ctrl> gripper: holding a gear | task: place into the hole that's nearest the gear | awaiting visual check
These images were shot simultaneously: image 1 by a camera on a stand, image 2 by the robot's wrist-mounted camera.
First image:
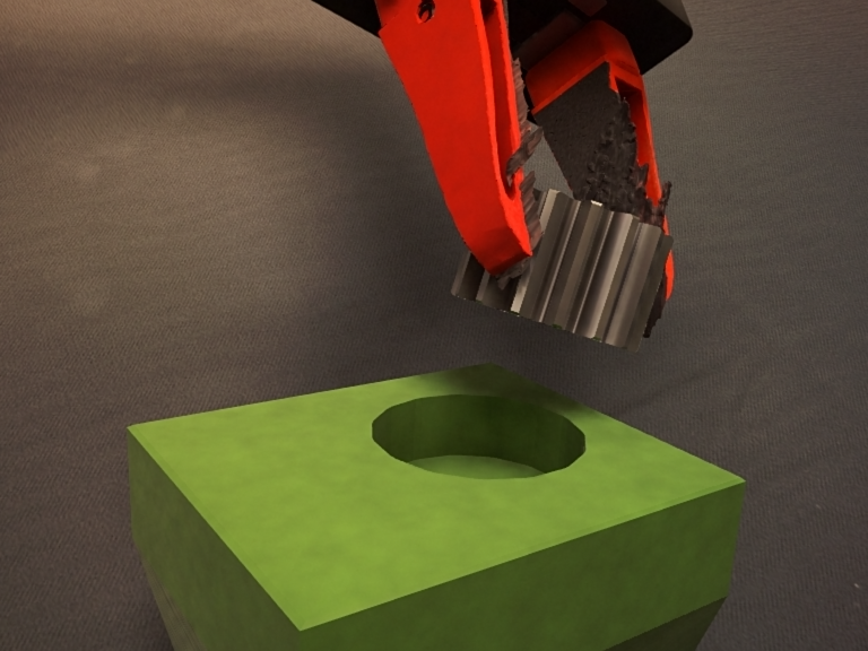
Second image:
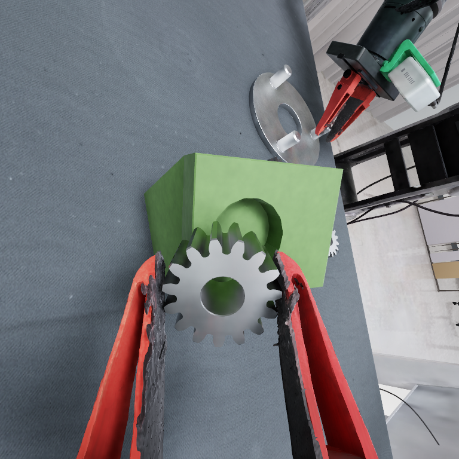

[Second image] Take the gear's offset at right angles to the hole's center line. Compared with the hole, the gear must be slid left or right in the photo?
Right
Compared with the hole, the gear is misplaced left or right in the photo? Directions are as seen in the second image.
Left
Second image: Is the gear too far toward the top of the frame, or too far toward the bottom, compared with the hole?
Too far toward the bottom
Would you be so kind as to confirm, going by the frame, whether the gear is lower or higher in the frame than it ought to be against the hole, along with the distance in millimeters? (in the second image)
Lower, 6 mm
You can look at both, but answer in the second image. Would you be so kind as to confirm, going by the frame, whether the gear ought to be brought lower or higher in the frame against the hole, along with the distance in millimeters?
Higher, 6 mm
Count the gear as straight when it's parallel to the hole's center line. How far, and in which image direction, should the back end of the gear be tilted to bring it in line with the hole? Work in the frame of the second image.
20° to the right
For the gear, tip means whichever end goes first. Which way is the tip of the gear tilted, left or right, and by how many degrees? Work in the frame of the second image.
Right, 20 degrees
